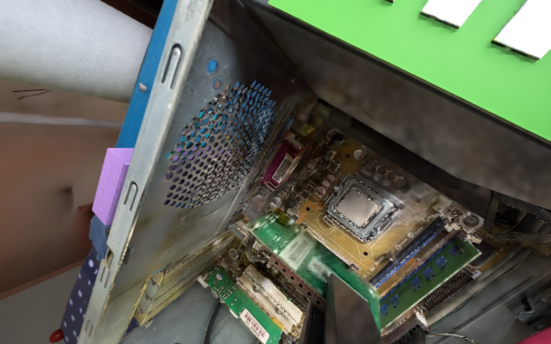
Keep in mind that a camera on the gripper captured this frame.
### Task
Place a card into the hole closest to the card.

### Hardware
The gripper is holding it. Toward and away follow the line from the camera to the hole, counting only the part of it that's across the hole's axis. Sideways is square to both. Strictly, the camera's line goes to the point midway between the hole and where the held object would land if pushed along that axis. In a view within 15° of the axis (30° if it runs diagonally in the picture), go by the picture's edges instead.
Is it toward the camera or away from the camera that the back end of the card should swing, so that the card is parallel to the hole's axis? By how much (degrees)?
away, 4.2 degrees

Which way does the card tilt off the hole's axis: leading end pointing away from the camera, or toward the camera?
away

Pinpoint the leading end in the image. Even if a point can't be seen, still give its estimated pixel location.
[260, 218]

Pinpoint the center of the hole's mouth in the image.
[204, 174]

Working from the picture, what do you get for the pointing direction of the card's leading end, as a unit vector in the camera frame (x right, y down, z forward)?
[-0.76, -0.56, 0.33]

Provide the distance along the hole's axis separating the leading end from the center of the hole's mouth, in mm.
62 mm

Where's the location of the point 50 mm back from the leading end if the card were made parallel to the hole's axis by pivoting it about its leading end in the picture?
[315, 265]

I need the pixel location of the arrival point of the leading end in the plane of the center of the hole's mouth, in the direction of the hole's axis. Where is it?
[205, 171]
